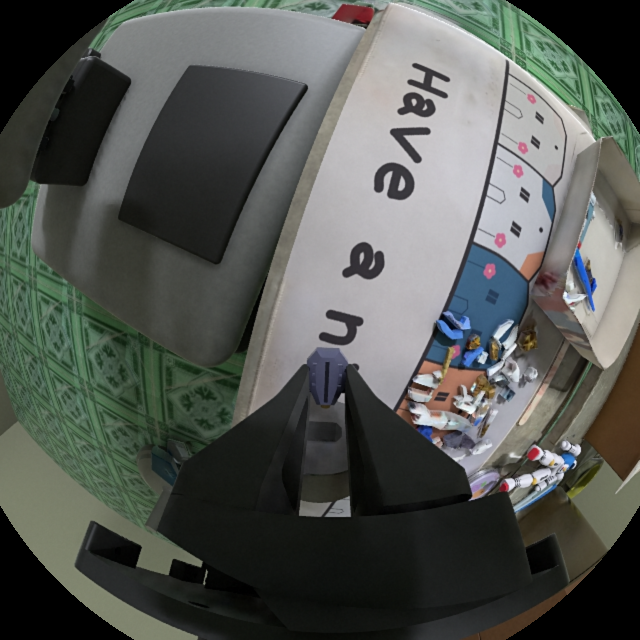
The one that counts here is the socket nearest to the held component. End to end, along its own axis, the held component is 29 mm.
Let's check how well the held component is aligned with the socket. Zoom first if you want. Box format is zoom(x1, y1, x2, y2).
zoom(260, 300, 420, 460)
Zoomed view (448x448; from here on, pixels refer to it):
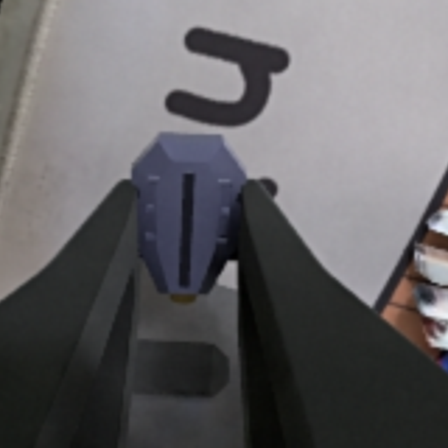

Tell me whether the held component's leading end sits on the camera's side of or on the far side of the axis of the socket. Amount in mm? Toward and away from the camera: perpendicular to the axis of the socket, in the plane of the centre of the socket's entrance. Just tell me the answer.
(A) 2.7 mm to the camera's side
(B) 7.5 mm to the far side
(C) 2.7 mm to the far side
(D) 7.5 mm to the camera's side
A

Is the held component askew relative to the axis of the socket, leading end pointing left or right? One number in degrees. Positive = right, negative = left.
0.0

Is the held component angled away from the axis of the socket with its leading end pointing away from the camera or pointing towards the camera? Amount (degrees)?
towards, 5.0°

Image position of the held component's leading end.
(183, 296)

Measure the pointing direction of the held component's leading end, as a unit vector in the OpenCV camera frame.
[-0.03, 0.97, 0.22]

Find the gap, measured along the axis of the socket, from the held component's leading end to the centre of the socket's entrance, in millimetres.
19.0 mm

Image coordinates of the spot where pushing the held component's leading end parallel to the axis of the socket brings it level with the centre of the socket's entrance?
(179, 377)
